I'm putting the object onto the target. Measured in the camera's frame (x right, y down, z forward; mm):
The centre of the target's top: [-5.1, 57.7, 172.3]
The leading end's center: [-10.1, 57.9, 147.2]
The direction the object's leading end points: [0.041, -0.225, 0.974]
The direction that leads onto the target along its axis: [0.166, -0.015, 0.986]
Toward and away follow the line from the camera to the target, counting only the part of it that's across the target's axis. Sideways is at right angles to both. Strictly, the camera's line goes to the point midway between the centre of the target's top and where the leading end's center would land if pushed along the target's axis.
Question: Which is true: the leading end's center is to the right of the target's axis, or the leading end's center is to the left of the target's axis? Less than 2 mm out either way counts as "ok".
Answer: ok
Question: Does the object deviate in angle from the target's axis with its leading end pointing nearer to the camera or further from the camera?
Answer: nearer
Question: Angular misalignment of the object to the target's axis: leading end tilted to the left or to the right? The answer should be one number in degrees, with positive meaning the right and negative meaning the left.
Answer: -12
